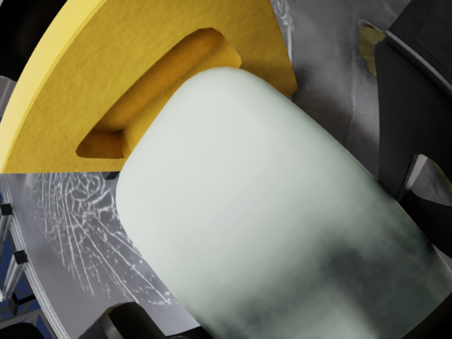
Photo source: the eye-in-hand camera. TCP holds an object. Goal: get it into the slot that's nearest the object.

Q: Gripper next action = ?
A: Tilt the object's tail end 13 degrees left and 9 degrees to the far side, pivoting on its leading end. Shift the object 0.10 cm left and 0.85 cm to the near side. Then slide it straight in.
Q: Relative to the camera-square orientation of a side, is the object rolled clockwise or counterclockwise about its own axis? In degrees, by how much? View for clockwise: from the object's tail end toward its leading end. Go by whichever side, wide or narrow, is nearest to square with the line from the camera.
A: counterclockwise, 19 degrees
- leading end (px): [169, 132]
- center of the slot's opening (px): [154, 107]
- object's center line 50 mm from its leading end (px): [245, 214]
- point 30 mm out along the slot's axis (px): [183, 166]
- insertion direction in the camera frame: [-0.48, -0.85, 0.21]
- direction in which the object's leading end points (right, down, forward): [-0.66, -0.68, 0.31]
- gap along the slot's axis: 1.00 cm
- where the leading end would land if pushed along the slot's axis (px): [160, 115]
